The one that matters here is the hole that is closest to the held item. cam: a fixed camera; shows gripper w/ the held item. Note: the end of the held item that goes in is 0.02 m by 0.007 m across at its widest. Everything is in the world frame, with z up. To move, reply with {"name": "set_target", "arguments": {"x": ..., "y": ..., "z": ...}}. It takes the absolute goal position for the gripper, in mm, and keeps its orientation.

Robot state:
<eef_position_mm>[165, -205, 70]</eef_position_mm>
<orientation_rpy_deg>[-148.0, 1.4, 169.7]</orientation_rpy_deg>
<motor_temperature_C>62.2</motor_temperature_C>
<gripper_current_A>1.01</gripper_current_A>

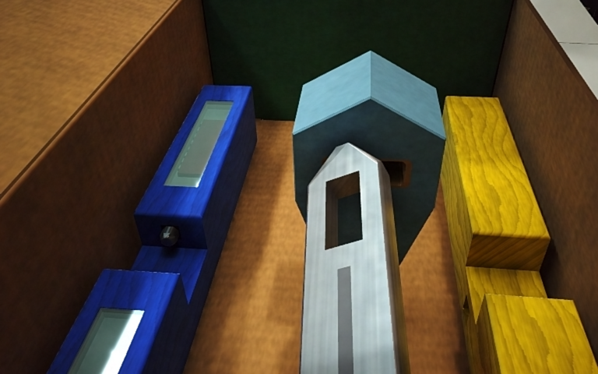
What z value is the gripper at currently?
70
